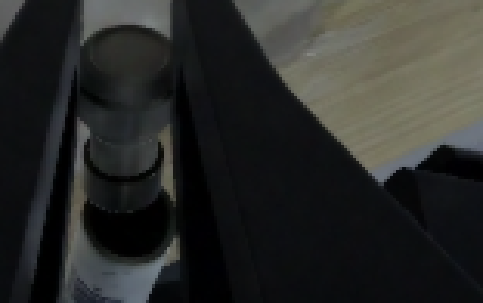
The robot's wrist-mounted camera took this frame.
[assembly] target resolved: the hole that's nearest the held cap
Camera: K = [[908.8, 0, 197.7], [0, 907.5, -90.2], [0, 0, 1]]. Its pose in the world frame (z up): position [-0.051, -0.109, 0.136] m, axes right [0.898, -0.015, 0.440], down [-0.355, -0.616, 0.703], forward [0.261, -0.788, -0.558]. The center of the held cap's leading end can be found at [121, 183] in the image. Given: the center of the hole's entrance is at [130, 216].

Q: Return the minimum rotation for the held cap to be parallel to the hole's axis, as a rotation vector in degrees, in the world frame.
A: [16, -4, 0]

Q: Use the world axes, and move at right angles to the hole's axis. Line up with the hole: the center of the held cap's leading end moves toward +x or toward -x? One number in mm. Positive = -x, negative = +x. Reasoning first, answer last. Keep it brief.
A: Move to the right ≈ 2.9 mm, along [0.72, -0.19, 0.66]
Move further from the camera ≈ -1.3 mm, along [0.64, -0.17, -0.75]
x: 2.9 × 0.72 + -1.3 × 0.64 = 1.3 mm
Final answer: -1.3

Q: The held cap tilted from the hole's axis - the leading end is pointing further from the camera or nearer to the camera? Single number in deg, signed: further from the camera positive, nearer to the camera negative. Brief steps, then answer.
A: Leading end at [121, 183]
20 mm back along its center line: [127, 77]
If it were straight, that would be at [145, 110]
The difference has a component of 28.2 px further from the camera
At about 6.45 px/mm, that's 28.2 / 6.45 = 4.4 mm
Its rear end leans asin(4.4 / 20) = 13° that way, so its leading end points nearer to the camera
Final answer: -13

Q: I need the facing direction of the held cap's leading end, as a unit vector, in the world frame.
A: [-0.25, -0.93, 0.28]

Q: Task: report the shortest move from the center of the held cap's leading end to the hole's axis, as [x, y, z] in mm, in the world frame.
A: [1.2, -0.3, 2.9]

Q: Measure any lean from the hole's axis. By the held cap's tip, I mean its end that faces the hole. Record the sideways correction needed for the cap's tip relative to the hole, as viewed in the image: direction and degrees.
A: Left, 11°

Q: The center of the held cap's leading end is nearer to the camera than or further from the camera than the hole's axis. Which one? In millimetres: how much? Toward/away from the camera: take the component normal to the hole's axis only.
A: Further, 1.3 mm
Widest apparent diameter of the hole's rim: 82 px
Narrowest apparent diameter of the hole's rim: 76 px
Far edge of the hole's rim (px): [142, 181]
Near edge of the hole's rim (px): [117, 254]
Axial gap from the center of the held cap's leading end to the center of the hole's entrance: 6.0 mm
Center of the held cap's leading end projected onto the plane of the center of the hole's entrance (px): [115, 202]
